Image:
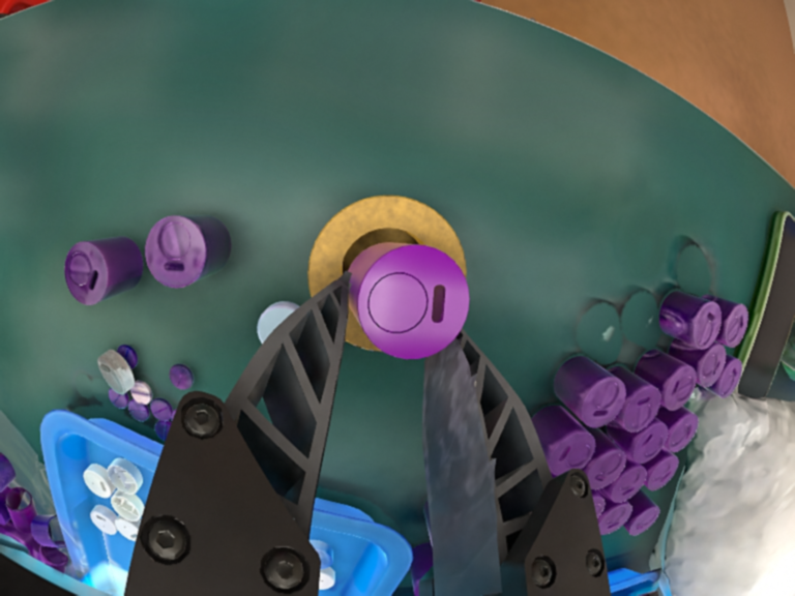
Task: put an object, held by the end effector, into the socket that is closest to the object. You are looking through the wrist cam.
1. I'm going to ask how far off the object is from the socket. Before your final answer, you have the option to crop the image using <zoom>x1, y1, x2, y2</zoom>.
<zoom>300, 180, 490, 370</zoom>
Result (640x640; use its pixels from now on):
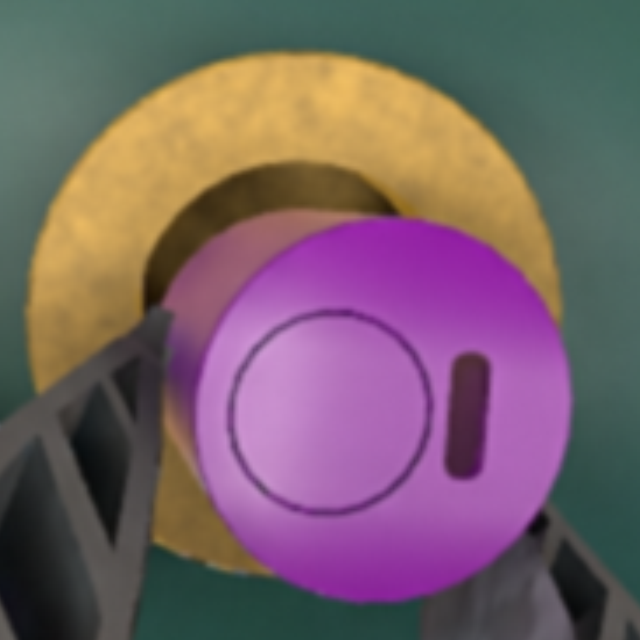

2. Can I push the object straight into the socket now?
Not yet. Swing the object's rear end 8° to the left and 3° toward the bottom of the picture, pivoting on its leading end. Shift the object 2.2 mm toward the top of the picture. Then slide it straight in.

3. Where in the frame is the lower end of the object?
(298, 358)

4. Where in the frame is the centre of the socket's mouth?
(298, 324)

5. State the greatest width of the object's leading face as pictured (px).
296 px

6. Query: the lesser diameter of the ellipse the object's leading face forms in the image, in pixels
285 px

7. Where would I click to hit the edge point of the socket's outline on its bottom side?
(299, 481)

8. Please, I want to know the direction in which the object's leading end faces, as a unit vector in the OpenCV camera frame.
[-0.23, -0.16, 0.96]

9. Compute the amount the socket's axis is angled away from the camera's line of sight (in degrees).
10°

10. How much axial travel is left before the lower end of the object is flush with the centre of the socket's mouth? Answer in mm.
Hard to tell when looking along the axis: probably 0 to 10 mm. A look from the side would help.

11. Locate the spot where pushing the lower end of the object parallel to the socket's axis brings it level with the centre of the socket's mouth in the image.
(294, 347)
